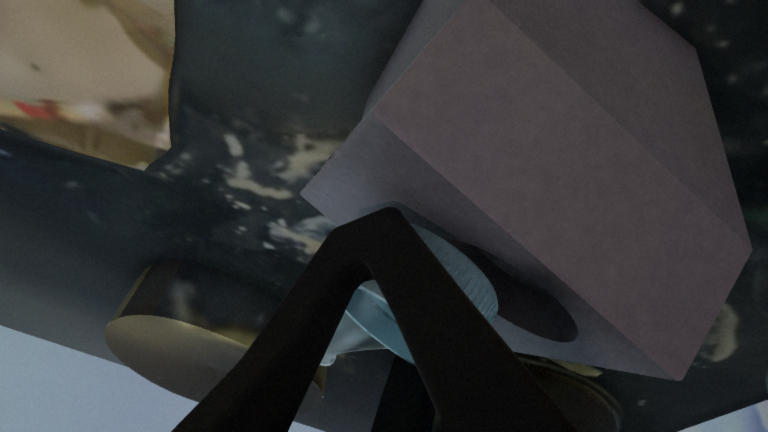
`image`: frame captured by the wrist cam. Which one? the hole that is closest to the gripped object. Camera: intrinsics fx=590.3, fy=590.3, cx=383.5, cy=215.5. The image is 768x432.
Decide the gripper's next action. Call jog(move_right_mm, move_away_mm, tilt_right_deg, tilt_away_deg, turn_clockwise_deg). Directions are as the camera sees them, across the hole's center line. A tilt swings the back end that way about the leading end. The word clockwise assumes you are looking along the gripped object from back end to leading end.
jog(13.6, 0.9, -1, 6, 0)
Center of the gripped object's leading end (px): (436, 267)
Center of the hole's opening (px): (501, 291)
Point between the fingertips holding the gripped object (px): (403, 274)
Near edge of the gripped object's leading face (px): (449, 240)
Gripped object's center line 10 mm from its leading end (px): (408, 305)
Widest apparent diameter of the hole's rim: 171 px
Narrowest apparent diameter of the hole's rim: 49 px
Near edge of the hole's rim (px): (522, 271)
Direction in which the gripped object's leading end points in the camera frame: [0.58, -0.73, 0.37]
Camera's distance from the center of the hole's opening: 12.4 cm
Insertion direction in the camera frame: [0.59, -0.76, 0.28]
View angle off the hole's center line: 73°
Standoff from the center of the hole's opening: 4.1 mm
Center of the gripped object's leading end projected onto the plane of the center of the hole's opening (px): (447, 252)
